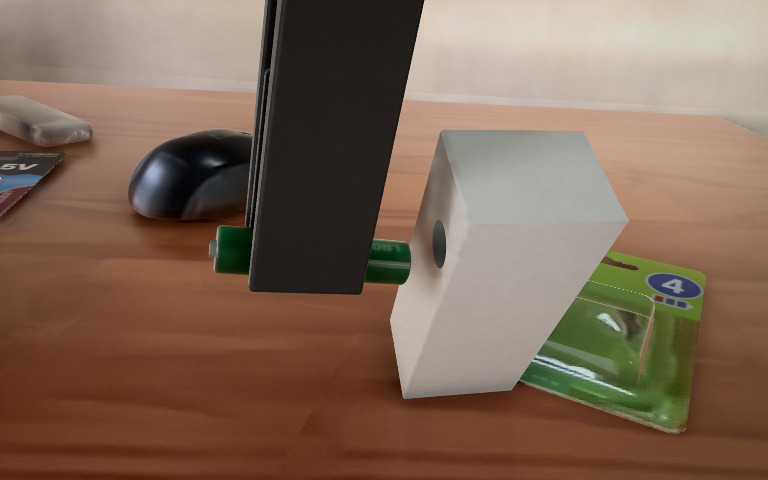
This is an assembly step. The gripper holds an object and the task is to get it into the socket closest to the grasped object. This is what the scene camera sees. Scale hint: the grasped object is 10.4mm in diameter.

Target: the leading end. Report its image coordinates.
[404, 263]

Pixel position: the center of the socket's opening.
[439, 244]

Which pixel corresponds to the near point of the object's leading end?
[412, 263]

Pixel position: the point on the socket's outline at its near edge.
[446, 243]

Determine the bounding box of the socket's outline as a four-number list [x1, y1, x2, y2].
[432, 219, 446, 268]

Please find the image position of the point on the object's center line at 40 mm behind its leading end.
[231, 249]

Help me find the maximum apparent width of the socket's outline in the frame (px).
49 px

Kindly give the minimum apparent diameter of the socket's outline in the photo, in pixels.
14 px

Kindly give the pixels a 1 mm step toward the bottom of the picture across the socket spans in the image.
4.2

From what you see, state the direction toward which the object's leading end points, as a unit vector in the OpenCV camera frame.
[0.94, 0.08, 0.32]

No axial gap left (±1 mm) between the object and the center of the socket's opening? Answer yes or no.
no

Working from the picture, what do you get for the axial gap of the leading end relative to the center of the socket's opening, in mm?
8 mm

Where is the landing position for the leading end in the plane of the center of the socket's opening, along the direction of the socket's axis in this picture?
[436, 262]

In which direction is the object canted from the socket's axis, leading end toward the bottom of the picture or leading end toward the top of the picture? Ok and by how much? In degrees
down, 6 degrees

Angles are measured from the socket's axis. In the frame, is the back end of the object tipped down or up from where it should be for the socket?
up

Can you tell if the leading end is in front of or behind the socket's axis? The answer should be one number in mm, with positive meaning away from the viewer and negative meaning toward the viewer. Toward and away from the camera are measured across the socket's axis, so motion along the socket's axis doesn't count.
3

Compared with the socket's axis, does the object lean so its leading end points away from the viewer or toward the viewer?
away

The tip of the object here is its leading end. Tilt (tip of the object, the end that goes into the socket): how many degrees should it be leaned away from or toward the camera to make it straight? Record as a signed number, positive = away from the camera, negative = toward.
-8°

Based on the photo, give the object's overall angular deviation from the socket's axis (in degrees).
10 degrees
